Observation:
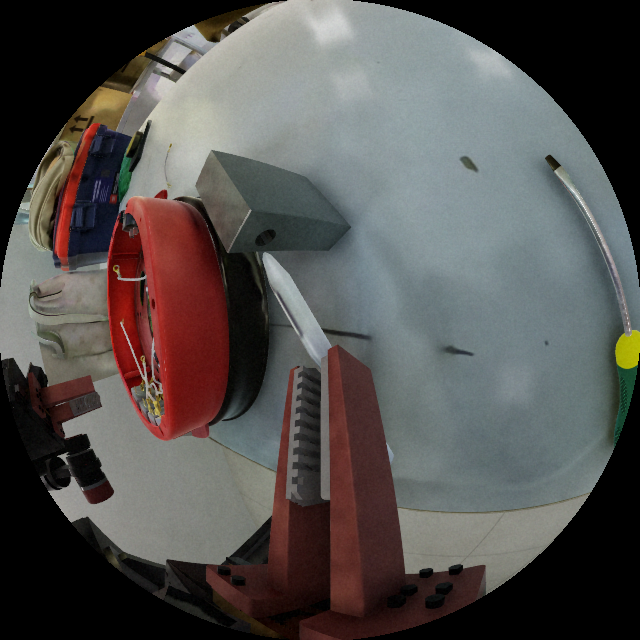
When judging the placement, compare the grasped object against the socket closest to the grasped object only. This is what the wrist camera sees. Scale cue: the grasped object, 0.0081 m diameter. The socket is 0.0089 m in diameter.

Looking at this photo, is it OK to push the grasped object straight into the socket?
No. Swing the grasped object's back end 2° right and 2° to the near side, pivoting on its leading end. Shift the grasped object 3 mm right and 2 mm to the near side. Then push it straight in.
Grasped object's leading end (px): (264, 252)
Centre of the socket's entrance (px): (265, 237)
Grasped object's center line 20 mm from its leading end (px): (288, 296)
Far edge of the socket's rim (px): (268, 243)
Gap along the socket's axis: 4 mm
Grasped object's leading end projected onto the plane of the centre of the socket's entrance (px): (259, 245)
